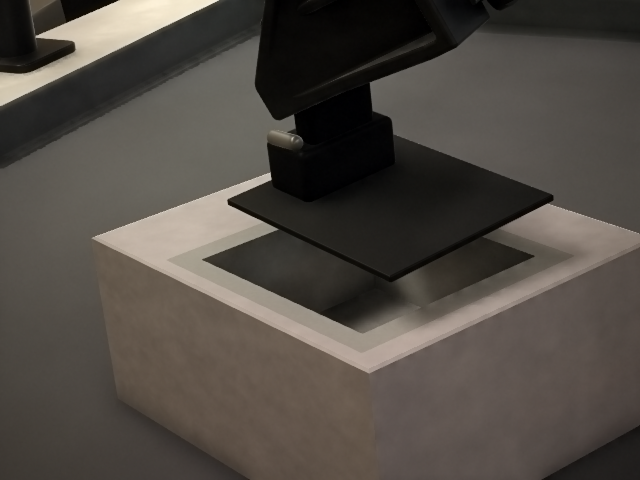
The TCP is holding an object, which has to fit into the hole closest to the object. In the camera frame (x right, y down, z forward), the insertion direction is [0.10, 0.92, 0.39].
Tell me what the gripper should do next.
Tilt the object's rear end 4° farther from the camera, pivoting on its bottom. Shift the object 7.8 mm left and 2.6 mm closer to the camera. Then guide it straight in.
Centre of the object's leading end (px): (387, 203)
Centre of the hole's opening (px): (364, 257)
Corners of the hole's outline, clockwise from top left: (201, 259), (366, 195), (535, 256), (362, 333)
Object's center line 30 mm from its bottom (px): (377, 104)
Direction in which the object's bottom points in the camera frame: [0.11, 0.88, 0.46]
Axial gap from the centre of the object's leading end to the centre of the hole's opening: 14.9 mm
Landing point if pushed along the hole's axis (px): (391, 251)
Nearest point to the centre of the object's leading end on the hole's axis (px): (360, 209)
